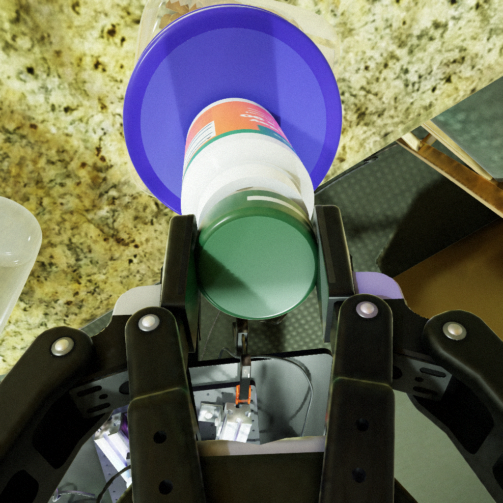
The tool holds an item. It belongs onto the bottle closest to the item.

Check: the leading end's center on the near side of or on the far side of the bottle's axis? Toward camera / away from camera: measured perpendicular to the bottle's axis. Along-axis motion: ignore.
Far side
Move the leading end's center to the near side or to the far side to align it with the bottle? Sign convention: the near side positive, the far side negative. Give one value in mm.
2
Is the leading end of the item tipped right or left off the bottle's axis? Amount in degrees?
4.8 degrees right
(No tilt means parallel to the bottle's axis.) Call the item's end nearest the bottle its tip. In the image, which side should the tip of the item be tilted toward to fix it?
Left
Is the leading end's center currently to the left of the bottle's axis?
Yes
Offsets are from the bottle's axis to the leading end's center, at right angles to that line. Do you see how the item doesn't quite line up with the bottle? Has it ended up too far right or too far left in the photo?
It's ended up too far left.
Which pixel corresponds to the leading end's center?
(255, 245)
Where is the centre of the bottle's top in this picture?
(254, 230)
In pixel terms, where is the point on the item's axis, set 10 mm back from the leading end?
(256, 260)
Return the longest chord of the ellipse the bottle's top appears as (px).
114
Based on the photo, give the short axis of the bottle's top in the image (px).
101
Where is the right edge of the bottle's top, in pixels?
(309, 217)
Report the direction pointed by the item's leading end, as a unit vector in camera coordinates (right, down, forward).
[-0.01, -0.47, 0.88]
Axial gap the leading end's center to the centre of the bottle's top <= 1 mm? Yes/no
No
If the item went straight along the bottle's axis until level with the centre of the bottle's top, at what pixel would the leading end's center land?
(253, 235)
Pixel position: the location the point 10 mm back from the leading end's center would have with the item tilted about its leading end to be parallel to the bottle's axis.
(259, 260)
